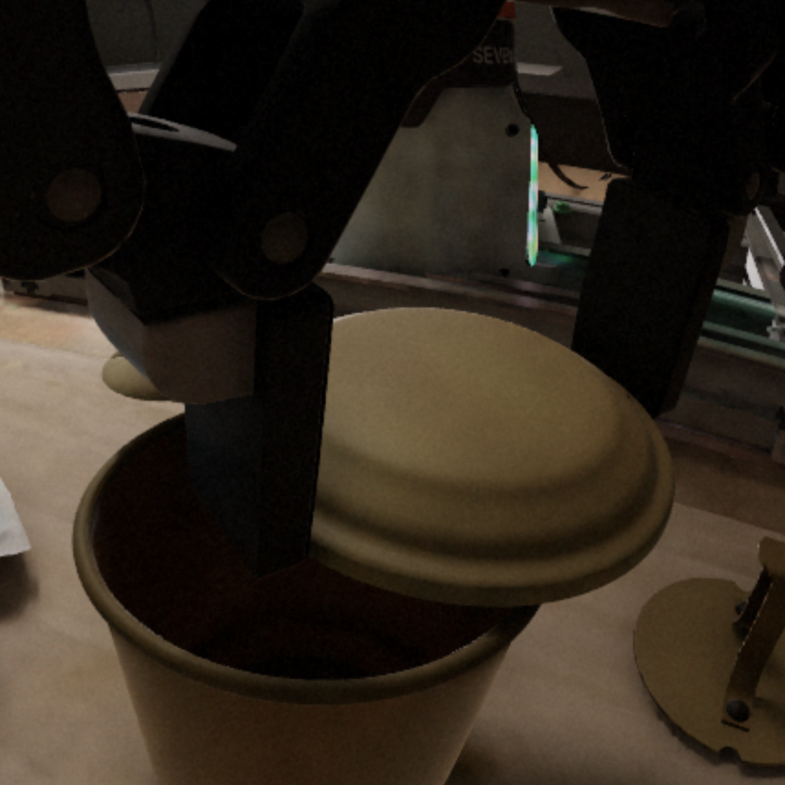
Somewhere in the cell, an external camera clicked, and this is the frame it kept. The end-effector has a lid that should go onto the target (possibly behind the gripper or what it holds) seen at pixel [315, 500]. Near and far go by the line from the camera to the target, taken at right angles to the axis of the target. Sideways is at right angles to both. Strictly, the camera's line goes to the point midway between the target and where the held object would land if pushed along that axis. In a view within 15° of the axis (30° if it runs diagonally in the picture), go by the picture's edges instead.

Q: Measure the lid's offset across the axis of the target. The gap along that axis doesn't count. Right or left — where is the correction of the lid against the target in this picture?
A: Left

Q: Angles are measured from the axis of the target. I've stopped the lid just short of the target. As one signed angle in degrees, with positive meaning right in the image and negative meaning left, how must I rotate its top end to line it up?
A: -2.5°

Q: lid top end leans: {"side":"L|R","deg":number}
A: {"side":"R","deg":2.5}

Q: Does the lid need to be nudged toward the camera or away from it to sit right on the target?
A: Toward it

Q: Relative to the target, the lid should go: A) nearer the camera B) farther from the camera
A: A

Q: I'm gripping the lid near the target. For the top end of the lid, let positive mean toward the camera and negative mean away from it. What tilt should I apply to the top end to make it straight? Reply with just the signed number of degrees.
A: -2.7
